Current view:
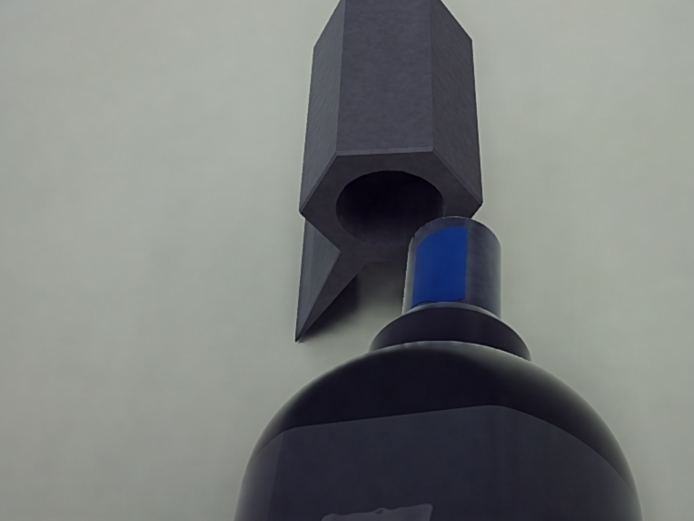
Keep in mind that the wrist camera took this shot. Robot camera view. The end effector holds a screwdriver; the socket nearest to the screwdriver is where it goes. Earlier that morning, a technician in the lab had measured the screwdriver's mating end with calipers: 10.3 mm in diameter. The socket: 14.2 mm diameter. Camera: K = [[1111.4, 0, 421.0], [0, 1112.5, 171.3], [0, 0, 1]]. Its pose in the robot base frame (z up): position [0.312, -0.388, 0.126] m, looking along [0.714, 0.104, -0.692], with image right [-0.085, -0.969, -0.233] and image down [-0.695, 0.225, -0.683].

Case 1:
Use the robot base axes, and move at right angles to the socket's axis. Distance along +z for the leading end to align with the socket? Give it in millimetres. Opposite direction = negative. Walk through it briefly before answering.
Move right ≈ -7.6 mm, along [-0.07, -0.97, -0.23]
Move to the far side ≈ 11.4 mm, along [0.02, 0.22, -0.97]
z: -7.6 × -0.23 + 11.4 × -0.97 = -9.3 mm
So: -9.3
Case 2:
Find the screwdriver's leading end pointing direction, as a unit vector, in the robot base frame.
[0.98, -0.12, -0.13]
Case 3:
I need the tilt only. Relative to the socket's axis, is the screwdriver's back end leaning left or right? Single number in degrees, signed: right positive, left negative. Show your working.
Leading end at [455, 249]
30 mm back along its center line: [443, 477]
If it were straight, that would be at [465, 498]
The difference has a component of 22.8 px left
At about 11.04 px/mm, that's 22.8 / 11.04 = 2.1 mm
Its back end leans asin(2.1 / 30) = 4° that way, so its leading end points right
So: -4
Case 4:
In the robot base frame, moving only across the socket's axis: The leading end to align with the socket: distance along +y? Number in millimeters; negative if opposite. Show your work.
Move right ≈ -7.6 mm, along [-0.07, -0.97, -0.23]
Move to the far side ≈ 11.4 mm, along [0.02, 0.22, -0.97]
y: -7.6 × -0.97 + 11.4 × 0.22 = 9.9 mm
So: +9.9
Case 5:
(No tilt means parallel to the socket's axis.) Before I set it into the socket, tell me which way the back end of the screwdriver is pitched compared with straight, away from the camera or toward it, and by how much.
Toward the camera by 7°
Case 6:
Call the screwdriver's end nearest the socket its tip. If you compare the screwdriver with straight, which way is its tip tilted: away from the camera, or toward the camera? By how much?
Away from the camera, 7 degrees
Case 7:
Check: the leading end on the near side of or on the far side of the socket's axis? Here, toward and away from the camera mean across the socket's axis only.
near side
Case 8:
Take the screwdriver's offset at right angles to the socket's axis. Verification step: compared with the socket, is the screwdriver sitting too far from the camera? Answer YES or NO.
NO
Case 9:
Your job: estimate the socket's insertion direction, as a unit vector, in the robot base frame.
[1.00, -0.08, 0.00]
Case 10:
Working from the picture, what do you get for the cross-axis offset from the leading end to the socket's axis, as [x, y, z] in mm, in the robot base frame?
[0.8, 10.0, -9.4]
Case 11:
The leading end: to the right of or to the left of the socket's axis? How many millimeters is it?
right, 7.6 mm
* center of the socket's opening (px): [390, 209]
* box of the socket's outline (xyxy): [336, 170, 445, 246]
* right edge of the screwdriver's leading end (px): [501, 251]
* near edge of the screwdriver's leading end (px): [456, 214]
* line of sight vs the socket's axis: 47°
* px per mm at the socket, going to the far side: 5.3
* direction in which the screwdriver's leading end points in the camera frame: [0.06, -0.62, 0.78]
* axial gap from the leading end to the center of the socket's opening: 16.7 mm
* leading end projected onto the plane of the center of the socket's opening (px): [450, 145]
